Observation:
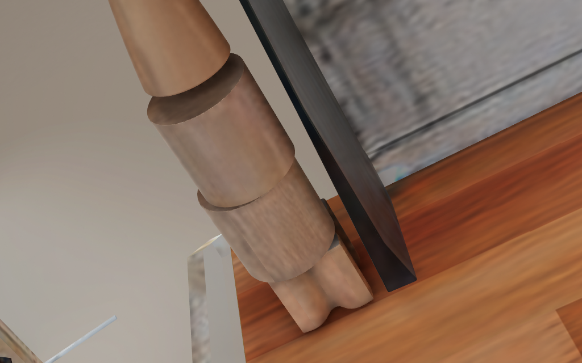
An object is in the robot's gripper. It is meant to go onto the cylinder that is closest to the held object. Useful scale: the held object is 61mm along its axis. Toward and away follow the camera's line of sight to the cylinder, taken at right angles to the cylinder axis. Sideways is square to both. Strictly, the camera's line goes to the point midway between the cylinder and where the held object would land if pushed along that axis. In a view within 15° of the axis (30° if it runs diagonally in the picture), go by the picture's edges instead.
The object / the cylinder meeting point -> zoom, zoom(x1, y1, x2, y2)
zoom(90, 0, 290, 200)
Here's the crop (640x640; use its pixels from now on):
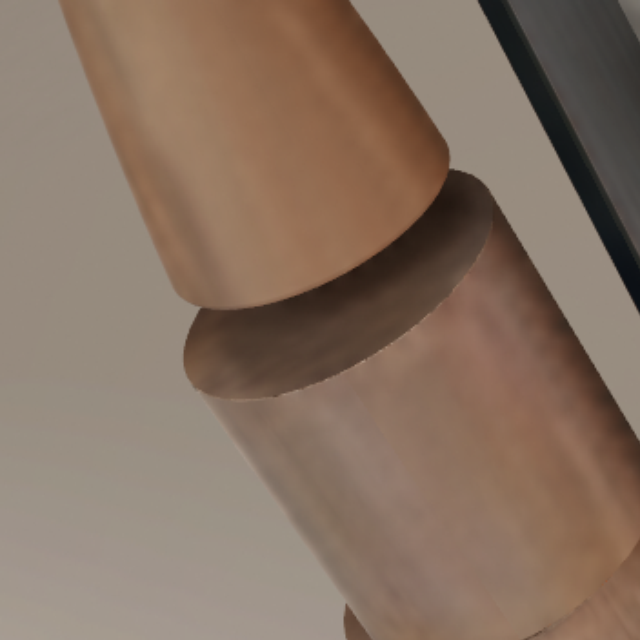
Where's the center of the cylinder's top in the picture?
[336, 280]
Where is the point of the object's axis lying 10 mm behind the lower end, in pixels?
[253, 112]
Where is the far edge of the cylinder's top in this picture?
[295, 216]
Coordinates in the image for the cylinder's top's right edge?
[486, 183]
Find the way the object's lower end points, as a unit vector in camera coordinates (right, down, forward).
[0.38, 0.74, 0.55]
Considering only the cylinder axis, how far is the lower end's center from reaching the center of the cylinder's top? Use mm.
6.8 mm
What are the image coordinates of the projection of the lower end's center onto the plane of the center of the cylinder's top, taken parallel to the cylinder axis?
[354, 283]
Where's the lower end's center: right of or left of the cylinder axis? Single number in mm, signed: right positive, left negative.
1.1
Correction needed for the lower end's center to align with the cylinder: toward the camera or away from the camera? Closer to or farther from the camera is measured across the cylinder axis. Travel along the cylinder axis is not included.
away
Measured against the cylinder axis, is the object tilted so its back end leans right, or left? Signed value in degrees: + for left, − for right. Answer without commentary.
-4
